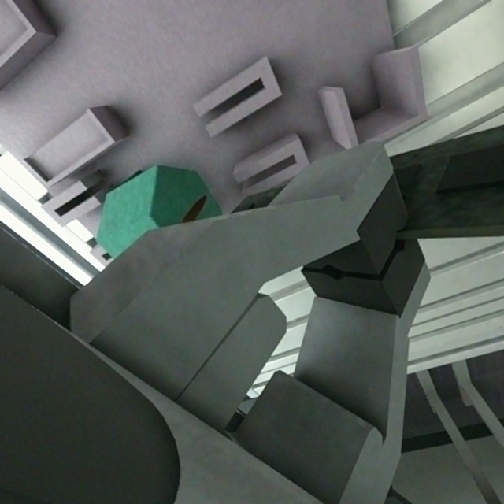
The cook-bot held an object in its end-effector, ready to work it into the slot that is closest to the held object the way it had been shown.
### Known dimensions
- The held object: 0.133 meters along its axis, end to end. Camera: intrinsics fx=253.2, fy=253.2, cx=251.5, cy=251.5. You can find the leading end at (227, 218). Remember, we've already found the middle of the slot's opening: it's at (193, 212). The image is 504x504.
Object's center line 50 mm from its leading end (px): (322, 202)
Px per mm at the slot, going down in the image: 2.2
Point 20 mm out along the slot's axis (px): (227, 198)
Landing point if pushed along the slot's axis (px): (198, 229)
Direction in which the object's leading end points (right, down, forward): [-0.61, -0.01, 0.79]
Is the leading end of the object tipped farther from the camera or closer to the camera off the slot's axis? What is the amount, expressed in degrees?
Farther, 26 degrees
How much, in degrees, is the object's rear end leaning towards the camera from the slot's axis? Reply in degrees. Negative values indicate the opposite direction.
26
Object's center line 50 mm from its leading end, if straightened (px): (344, 176)
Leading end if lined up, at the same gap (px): (222, 201)
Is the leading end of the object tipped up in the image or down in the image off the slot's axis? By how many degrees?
Up, 4 degrees
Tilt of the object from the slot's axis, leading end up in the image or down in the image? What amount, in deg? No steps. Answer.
Up, 4 degrees
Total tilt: 27 degrees
